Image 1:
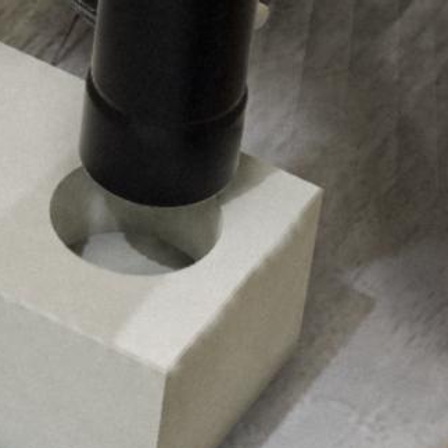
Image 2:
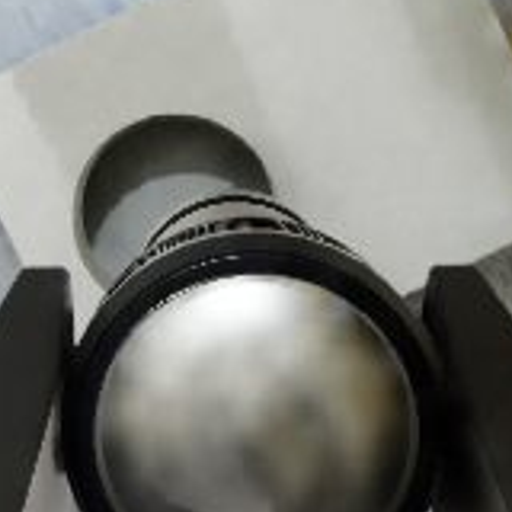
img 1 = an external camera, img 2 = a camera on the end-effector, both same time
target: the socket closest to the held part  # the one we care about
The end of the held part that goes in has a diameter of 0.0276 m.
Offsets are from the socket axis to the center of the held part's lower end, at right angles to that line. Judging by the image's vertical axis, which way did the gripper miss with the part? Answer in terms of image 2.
Down

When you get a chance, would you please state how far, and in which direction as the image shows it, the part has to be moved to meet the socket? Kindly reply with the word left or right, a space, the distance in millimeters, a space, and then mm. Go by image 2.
left 8.2 mm
